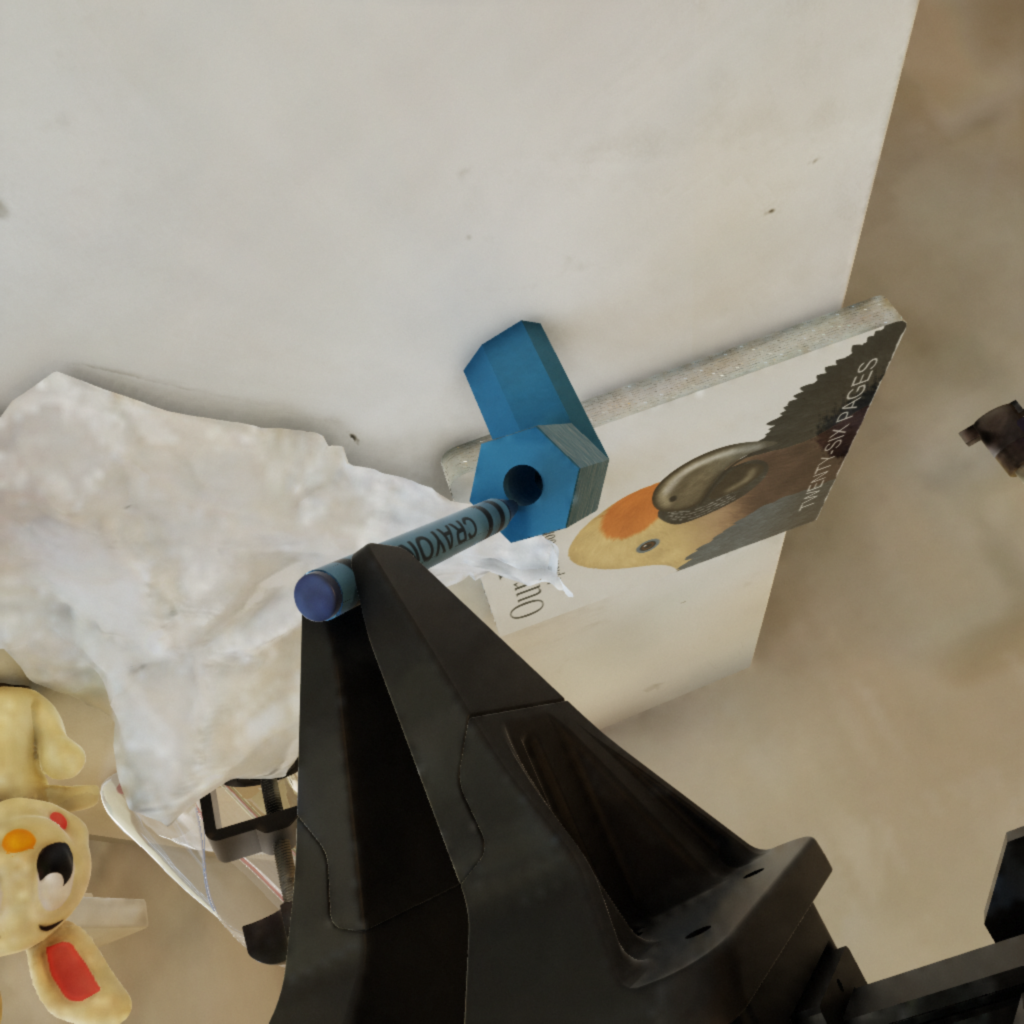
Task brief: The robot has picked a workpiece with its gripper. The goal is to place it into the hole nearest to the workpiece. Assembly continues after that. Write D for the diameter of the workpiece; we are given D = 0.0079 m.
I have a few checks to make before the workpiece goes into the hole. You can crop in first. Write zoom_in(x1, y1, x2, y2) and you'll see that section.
zoom_in(430, 420, 590, 580)
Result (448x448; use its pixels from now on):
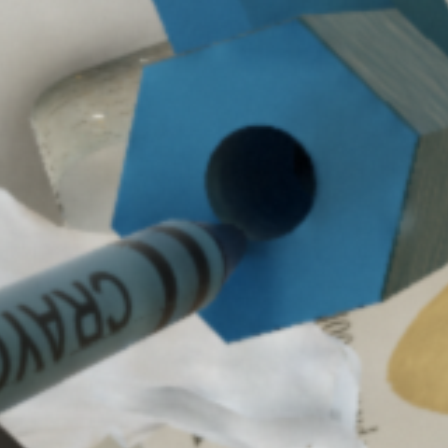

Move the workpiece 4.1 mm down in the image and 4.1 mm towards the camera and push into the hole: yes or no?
No. That move goes the wrong way. Tilt the workpiece's rear end 3 degrees towards the camera, pivoting on its leading end. Move the workpiece 4.1 mm up in the image and 4.1 mm towards the camera. Then guide it straight in.

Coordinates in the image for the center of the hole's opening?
(260, 183)

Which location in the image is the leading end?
(230, 243)

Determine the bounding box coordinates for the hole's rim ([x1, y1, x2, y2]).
[205, 125, 316, 240]

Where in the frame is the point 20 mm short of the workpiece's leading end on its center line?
(144, 283)

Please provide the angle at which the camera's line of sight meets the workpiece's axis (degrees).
22

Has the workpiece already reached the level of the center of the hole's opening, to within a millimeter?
yes

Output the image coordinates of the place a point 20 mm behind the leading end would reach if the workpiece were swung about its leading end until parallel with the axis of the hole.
(154, 272)

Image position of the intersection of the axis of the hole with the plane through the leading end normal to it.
(257, 183)

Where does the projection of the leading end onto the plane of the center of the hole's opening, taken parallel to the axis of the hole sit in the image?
(233, 242)
